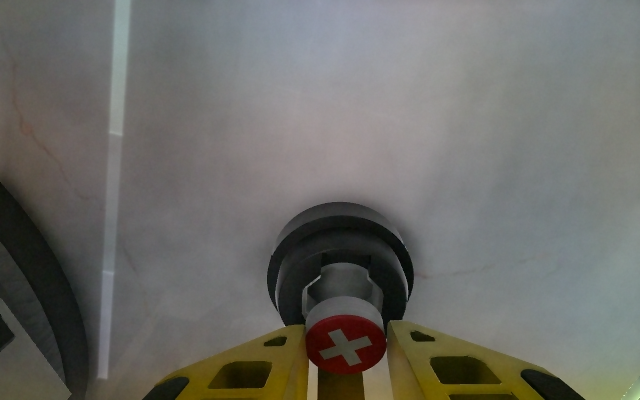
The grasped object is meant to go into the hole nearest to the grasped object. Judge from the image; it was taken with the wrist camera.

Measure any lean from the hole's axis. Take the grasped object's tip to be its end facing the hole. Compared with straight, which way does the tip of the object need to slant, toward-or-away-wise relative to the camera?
Away from the camera

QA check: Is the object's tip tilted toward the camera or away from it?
The tip is tilted 6° toward the camera.

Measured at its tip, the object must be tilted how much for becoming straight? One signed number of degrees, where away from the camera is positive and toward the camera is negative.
+6°
